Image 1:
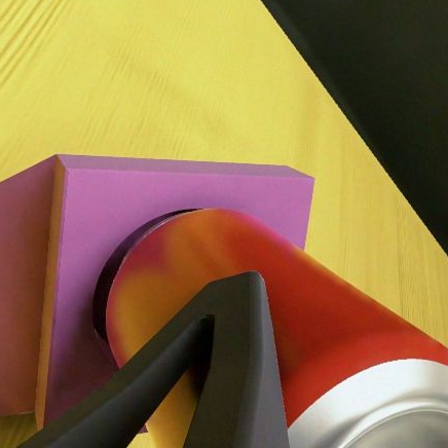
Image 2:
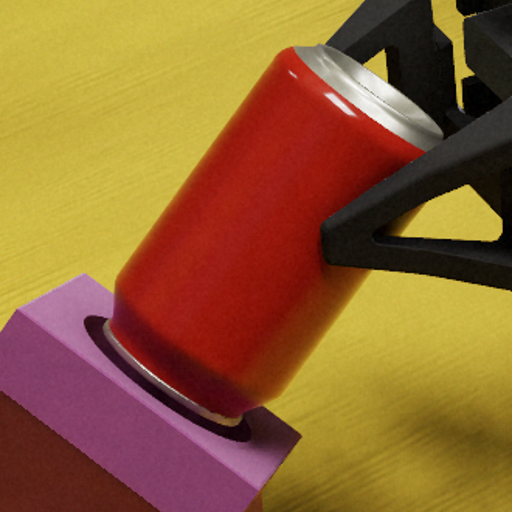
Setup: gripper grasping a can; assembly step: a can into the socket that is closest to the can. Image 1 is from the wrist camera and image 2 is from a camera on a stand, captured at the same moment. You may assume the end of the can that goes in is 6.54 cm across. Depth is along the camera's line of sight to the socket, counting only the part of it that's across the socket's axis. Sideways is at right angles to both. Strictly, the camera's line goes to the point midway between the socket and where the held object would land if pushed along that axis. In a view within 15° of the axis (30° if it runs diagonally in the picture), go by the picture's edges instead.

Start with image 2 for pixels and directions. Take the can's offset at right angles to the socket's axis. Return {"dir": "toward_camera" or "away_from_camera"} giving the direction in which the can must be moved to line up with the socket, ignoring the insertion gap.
{"dir": "away_from_camera"}

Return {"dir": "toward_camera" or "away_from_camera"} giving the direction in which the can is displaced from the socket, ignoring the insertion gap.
{"dir": "toward_camera"}
